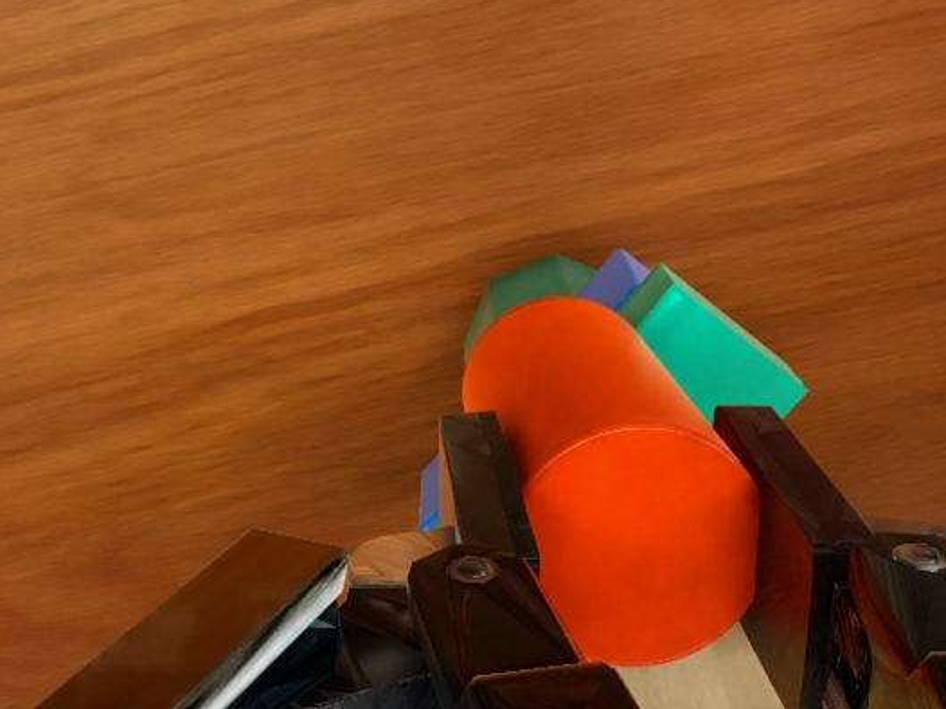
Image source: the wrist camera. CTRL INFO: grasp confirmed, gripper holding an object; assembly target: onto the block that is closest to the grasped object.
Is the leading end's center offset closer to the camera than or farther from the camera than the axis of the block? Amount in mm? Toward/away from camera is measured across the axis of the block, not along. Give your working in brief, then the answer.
Leading end at (557, 387), block at (616, 477)
Gap along the axis ≈ 5.9 mm
Pushed straight on, it lands at (554, 375)
Its miss has a component of 114.7 px closer to the camera
Scale that way ≈ 5.88 px/mm
Offset = 114.7 / 5.88 = 19.5 mm
=> closer, 19.5 mm
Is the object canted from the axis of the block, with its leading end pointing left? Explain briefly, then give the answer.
Leading end at (557, 387)
50 mm back along its center line: (616, 513)
If it were straight, that would be at (593, 519)
The difference has a component of 24.3 px right
At about 8.48 px/mm, that's 24.3 / 8.48 = 2.9 mm
Its rear end leans asin(2.9 / 50) = 3° that way, so its leading end points left
=> yes
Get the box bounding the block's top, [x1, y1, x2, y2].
[432, 282, 810, 657]
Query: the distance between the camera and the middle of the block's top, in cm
22.2 cm
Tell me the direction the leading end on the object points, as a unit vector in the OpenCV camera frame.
[-0.01, -0.22, 0.98]
